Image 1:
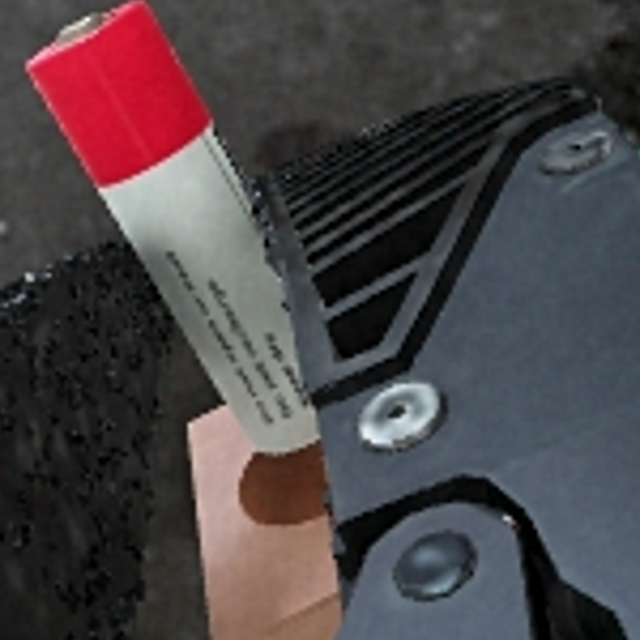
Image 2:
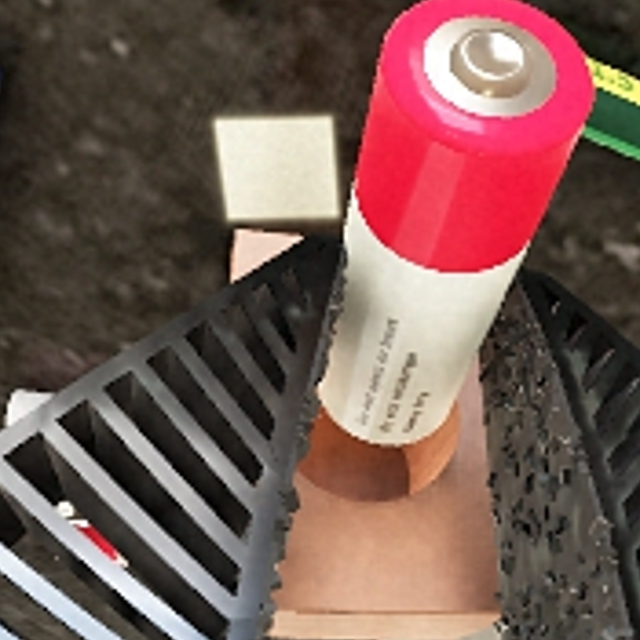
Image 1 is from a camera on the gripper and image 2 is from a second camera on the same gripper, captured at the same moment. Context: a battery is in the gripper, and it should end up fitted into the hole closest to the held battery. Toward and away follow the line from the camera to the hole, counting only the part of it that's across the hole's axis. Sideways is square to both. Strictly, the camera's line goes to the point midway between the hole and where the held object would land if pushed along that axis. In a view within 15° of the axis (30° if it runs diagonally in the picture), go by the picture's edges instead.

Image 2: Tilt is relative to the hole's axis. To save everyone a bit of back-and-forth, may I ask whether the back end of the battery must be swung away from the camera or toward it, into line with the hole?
Toward
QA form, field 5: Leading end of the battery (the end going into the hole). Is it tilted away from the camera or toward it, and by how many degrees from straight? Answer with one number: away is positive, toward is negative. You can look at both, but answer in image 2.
-5°
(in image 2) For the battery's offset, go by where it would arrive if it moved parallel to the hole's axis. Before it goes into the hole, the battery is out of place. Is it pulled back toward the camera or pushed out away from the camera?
Pushed out
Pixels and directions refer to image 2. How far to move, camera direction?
2.3 mm toward the camera.
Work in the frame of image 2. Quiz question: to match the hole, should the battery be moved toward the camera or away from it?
Toward it
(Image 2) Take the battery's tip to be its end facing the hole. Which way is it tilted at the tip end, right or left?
right
